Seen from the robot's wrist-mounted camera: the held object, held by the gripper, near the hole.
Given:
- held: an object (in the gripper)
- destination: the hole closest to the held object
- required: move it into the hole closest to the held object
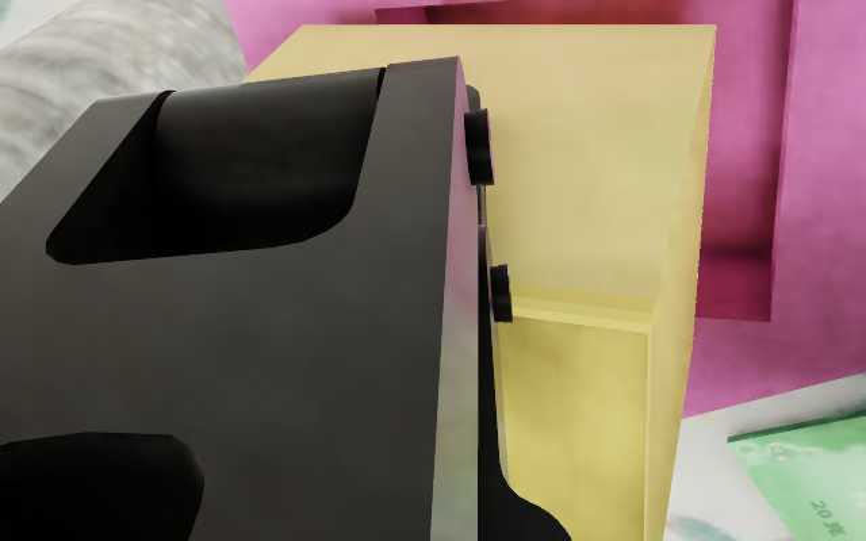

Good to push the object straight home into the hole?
Not yet. Roll the object 2 degrees anticlockwise, as seen from its rear end. Shift the object 11.6 mm to the right and 5.1 mm nearer to the camera. Then guide it straight in.

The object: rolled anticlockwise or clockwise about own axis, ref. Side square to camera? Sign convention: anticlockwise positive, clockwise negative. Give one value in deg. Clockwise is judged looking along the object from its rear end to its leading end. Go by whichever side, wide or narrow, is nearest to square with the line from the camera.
26
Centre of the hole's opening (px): [582, 174]
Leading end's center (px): [508, 199]
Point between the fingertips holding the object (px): [438, 318]
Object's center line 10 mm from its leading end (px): [493, 229]
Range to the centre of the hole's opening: 16.1 cm
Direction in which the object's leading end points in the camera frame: [0.33, -0.62, 0.71]
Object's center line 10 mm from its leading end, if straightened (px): [494, 229]
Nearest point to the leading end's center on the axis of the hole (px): [573, 200]
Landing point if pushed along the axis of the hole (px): [519, 174]
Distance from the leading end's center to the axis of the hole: 12.7 mm
